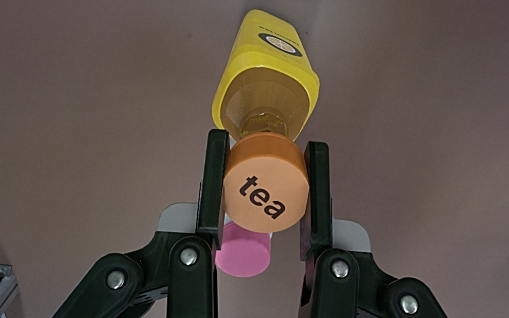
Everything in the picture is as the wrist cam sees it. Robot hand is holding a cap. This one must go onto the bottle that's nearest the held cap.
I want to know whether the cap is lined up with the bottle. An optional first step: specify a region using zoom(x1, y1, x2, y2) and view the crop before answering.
zoom(210, 20, 420, 230)
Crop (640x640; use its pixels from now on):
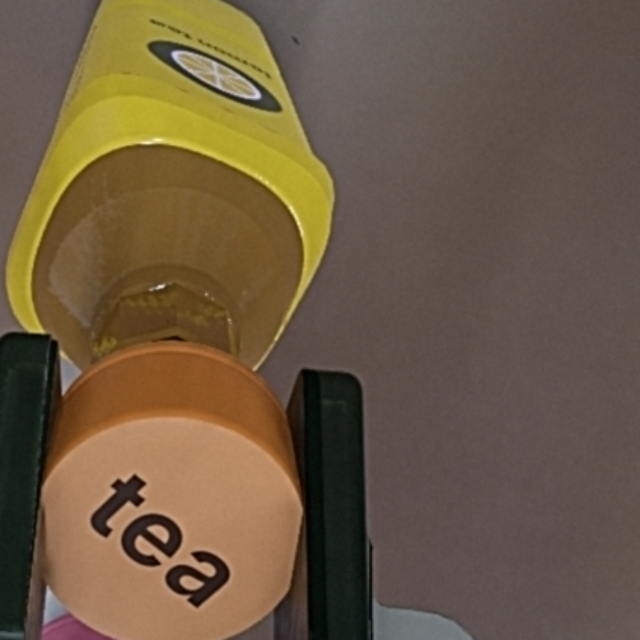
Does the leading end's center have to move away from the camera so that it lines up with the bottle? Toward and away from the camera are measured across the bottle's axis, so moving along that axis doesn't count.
yes
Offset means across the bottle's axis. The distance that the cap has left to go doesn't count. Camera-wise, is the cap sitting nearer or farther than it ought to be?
nearer
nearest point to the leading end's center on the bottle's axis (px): (167, 531)
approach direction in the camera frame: [0.02, -0.53, 0.85]
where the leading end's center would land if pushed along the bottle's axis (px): (168, 326)
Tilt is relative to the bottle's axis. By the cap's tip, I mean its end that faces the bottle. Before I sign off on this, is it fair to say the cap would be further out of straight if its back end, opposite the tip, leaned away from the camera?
No
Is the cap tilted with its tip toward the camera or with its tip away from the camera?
It's tilted 5.4° with its tip away from the camera.
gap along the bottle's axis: 35.2 mm
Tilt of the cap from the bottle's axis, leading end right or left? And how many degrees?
0.6° right
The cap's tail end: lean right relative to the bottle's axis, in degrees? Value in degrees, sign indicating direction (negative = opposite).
-0.6
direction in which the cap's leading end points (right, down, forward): [0.04, -0.45, 0.89]
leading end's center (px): (169, 450)
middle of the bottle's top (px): (166, 397)
